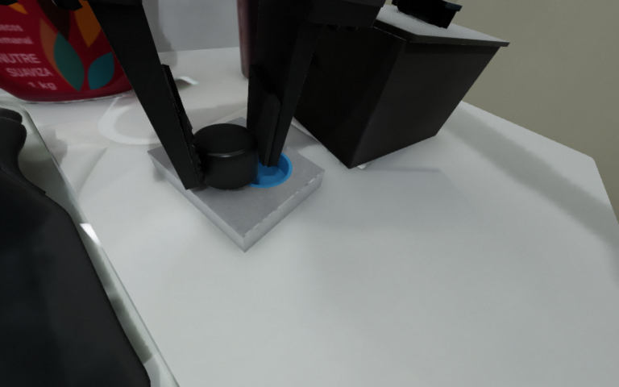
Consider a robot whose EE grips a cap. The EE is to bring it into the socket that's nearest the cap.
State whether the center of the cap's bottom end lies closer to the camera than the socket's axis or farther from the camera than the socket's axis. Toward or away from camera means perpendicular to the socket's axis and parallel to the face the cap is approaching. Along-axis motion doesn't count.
closer
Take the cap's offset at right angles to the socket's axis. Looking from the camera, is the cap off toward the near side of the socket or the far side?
Near side
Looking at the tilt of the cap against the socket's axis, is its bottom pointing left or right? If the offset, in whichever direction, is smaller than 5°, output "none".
none
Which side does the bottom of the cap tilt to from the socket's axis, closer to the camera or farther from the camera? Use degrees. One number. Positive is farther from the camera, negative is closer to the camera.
-3.1
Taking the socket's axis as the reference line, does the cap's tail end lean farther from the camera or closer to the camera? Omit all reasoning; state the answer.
farther
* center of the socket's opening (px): [262, 165]
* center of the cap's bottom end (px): [230, 170]
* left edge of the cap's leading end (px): [200, 172]
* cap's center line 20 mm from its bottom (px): [225, 142]
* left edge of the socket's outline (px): [233, 166]
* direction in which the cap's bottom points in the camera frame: [-0.14, 0.69, 0.71]
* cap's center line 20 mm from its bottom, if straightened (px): [226, 143]
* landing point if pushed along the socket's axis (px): [231, 174]
